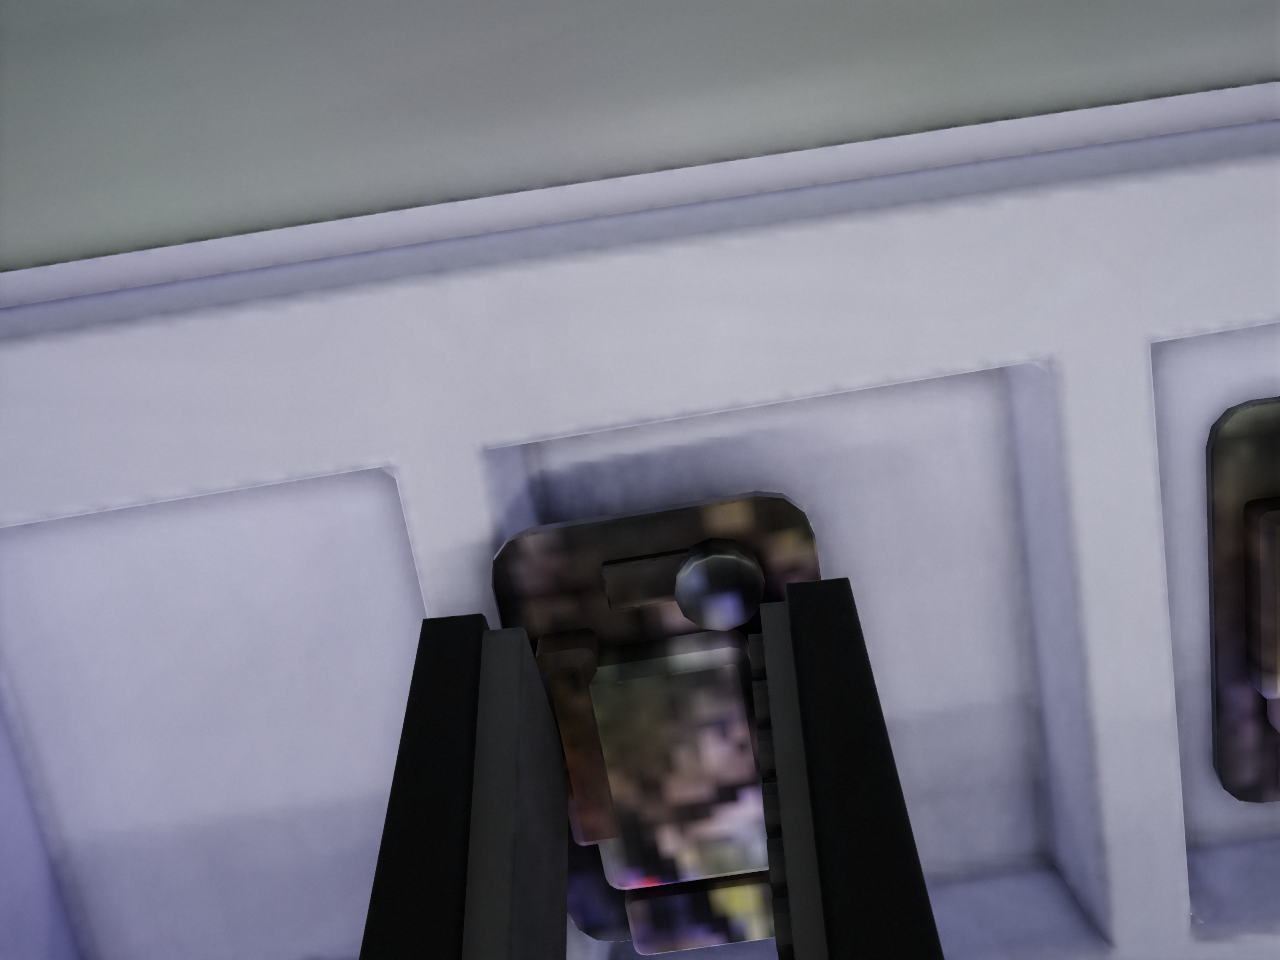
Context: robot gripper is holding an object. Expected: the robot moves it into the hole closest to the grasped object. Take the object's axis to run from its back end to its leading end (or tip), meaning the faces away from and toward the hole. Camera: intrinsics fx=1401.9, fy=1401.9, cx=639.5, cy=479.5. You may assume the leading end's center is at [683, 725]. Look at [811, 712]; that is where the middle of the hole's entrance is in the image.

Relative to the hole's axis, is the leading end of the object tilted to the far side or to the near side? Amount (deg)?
3° to the near side
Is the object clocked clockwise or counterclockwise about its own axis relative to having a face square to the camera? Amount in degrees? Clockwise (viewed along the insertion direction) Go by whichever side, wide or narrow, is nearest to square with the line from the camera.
8° counterclockwise
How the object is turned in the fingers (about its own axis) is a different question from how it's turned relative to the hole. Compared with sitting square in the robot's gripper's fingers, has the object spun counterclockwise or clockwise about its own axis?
counterclockwise
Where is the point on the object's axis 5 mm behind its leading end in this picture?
[684, 756]
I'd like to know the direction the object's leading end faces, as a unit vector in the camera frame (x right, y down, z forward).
[0.01, -0.33, 0.94]
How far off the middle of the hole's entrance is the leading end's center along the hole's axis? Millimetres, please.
2.4 mm
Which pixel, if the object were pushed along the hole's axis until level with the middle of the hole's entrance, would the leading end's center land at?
[683, 713]
